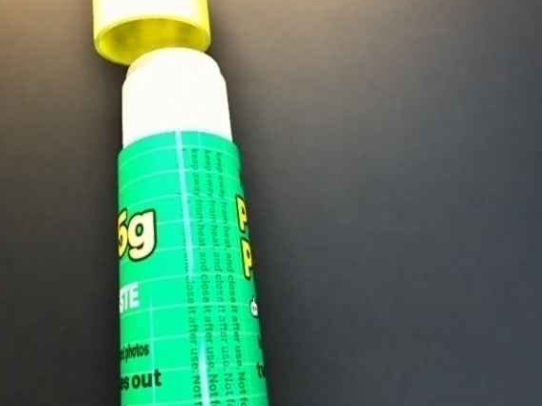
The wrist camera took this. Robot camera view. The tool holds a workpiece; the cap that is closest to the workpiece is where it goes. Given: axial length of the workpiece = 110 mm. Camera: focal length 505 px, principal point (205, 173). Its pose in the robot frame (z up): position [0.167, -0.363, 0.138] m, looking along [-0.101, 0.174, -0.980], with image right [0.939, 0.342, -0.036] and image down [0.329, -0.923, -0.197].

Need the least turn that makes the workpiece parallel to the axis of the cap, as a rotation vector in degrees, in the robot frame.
[11, 5, -1]
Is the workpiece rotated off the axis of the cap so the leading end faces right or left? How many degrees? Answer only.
Right, 1 degree
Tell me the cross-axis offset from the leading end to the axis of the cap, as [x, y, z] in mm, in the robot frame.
[-4.0, -1.9, 3.6]
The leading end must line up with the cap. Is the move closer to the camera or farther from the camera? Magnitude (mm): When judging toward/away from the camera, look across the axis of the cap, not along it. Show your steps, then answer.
Leading end at (173, 75), cap at (153, 44)
Gap along the axis ≈ 7.5 mm
Pushed straight in, it lands at (171, 49)
Its miss has a component of 5.4 px farther from the camera
Scale that way ≈ 1.69 px/mm
Offset = 5.4 / 1.69 = 3.2 mm
Answer: Closer, 3.2 mm
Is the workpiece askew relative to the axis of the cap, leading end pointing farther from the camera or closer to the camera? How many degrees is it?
Farther, 12 degrees
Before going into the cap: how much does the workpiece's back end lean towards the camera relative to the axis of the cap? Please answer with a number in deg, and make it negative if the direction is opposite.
12
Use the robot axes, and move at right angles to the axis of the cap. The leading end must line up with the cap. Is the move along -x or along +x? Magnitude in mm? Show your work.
Move right ≈ -4.7 mm, along [0.91, 0.42, -0.09]
Move farther from the camera ≈ -3.2 mm, along [-0.08, -0.04, -1.00]
x: -4.7 × 0.91 + -3.2 × -0.08 = -4.0 mm
Answer: -x, 4.0 mm
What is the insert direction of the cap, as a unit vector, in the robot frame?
[-0.42, 0.91, 0.00]
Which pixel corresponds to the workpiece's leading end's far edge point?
(174, 100)
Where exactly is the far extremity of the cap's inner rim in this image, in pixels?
(155, 66)
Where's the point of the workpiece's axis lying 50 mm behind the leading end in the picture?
(185, 260)
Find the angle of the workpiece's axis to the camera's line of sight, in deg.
55 degrees
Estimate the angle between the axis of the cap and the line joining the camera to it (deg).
64 degrees
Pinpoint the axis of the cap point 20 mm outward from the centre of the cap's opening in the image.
(158, 117)
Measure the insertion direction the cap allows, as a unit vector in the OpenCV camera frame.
[-0.08, -0.98, 0.20]
